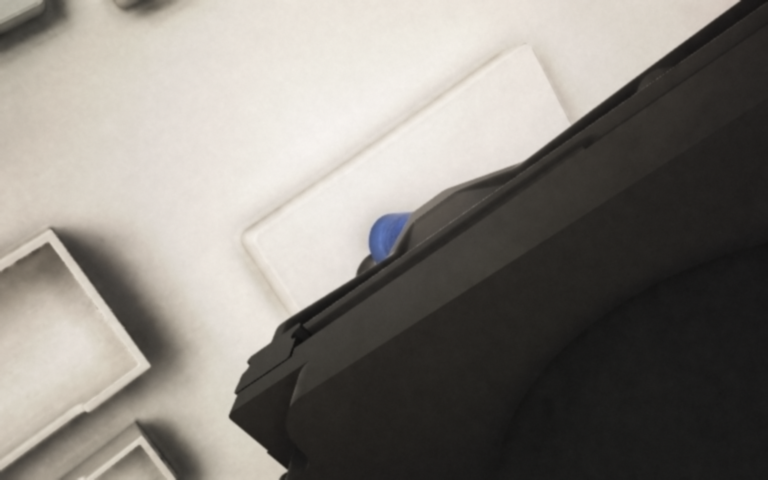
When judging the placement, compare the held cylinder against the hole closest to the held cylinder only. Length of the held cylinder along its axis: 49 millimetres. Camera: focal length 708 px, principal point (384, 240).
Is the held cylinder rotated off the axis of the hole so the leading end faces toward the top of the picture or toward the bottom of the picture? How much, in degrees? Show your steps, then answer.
Leading end at (392, 242)
10 mm back along its center line: (409, 242)
If it were straight, that would be at (409, 243)
The difference has a component of 0.8 px toward the top of the picture
At about 3.78 px/mm, that's 0.8 / 3.78 = 0.2 mm
Its rear end leans asin(0.2 / 10) = 1° that way, so its leading end points toward the bottom of the picture
Answer: 1 deg down
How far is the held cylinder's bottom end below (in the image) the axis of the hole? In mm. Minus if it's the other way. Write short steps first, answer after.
Leading end at (392, 242), hole at (383, 280)
Gap along the axis ≈ 1.8 mm
Pushed straight in, it lands at (389, 242)
Its miss has a component of 38.6 px toward the top of the picture
Scale that way ≈ 3.59 px/mm
Offset = 38.6 / 3.59 = 10.8 mm
Answer: -10.8
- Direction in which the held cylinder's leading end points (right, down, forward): [-0.42, 0.01, 0.91]
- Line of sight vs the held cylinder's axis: 26 deg
